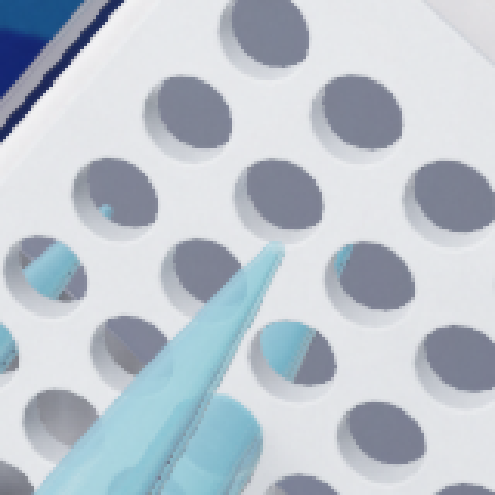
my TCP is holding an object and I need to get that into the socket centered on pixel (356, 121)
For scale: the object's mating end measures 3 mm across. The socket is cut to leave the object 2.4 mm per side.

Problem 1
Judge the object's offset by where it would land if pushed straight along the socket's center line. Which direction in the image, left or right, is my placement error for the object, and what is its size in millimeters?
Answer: Left, 1.5 mm

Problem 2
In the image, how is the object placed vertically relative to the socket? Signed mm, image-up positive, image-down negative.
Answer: -3.8 mm

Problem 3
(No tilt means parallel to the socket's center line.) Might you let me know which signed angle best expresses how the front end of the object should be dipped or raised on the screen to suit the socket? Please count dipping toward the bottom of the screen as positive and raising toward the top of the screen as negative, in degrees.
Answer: +3°

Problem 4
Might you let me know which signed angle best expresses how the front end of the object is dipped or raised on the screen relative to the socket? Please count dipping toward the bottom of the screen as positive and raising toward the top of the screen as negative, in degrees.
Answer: -3°

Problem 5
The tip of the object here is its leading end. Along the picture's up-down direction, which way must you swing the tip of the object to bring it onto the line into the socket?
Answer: Downward

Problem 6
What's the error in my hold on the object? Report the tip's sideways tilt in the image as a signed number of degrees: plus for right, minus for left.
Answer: 2°

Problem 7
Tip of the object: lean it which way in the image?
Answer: Left

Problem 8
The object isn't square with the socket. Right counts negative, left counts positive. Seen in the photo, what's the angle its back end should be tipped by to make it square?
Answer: -2°
